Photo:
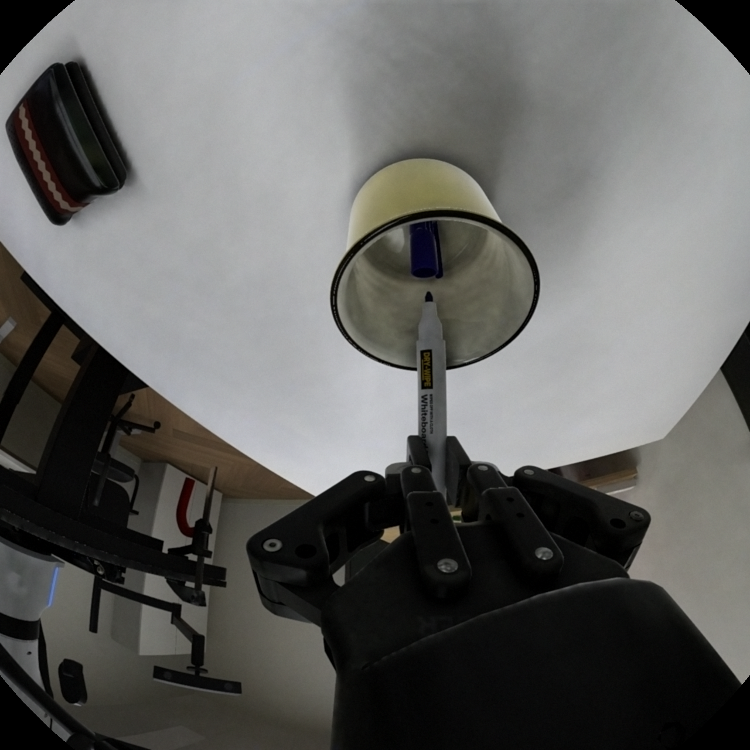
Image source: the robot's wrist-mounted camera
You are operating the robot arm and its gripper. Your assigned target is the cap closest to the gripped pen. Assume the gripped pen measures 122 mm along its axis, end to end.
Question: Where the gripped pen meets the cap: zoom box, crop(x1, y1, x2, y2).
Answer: crop(390, 260, 490, 360)
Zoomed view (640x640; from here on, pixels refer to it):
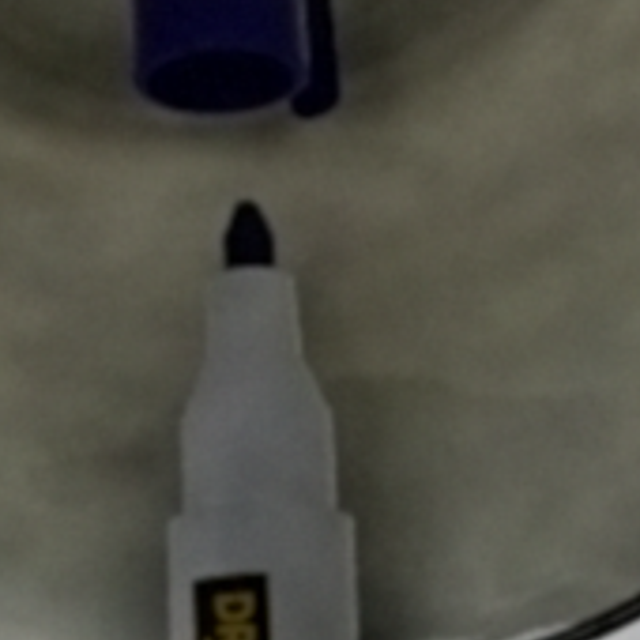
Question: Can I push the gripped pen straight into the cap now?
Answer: Yes. It's lined up and straight, so push it straight in.
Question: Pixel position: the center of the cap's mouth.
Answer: (220, 81)
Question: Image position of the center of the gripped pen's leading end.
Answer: (246, 199)
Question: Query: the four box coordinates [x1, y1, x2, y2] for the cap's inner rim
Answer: [145, 49, 295, 111]
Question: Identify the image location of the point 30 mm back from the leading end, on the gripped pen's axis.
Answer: (261, 541)
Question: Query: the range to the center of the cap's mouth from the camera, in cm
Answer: 19.0 cm
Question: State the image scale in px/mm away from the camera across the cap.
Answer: 4.7
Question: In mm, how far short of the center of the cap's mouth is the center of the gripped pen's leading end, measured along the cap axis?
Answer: 12 mm
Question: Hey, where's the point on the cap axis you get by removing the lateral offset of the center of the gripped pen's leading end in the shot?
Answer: (228, 207)
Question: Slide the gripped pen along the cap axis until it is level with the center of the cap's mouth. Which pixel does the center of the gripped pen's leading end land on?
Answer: (238, 72)
